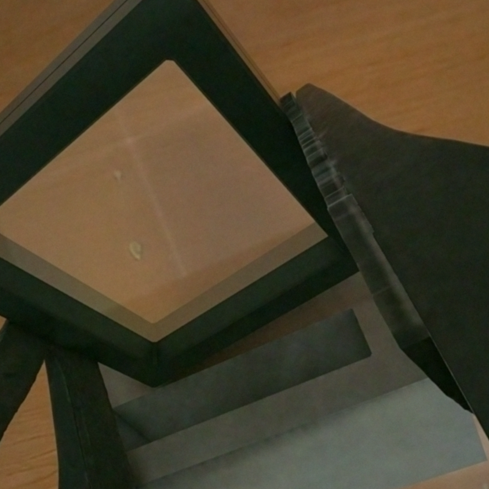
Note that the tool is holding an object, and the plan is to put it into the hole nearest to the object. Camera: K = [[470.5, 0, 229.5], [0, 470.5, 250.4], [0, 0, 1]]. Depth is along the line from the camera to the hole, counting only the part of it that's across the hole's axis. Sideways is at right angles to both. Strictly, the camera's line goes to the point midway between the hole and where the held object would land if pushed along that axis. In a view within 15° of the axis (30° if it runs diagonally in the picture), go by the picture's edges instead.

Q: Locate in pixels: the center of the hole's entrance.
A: (226, 385)
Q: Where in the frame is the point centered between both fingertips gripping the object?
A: (164, 223)
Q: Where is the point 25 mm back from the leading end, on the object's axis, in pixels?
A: (190, 257)
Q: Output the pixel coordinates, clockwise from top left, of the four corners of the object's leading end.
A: (152, 347), (369, 215), (391, 255), (154, 390)
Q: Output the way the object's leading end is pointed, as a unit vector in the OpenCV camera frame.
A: [0.60, 0.51, 0.62]
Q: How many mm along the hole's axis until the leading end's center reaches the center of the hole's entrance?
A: 9 mm
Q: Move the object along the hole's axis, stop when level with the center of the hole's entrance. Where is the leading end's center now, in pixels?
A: (270, 330)
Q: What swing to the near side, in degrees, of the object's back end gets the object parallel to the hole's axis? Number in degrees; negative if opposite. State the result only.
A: -3
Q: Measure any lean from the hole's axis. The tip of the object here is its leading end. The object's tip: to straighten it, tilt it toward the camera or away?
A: Toward, by 3°.
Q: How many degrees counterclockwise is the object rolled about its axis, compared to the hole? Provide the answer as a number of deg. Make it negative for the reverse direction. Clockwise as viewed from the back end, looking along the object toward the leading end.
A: -1
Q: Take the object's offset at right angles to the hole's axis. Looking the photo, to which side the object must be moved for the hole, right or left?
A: Left
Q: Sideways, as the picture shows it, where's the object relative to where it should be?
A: Too far right
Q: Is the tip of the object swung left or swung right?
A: It's swung right.
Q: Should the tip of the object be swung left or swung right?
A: It should be swung left.
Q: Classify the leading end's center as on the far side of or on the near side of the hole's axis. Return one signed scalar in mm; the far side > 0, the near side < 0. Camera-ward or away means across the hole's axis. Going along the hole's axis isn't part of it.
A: 5
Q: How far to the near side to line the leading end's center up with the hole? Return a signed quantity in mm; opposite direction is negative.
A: 5
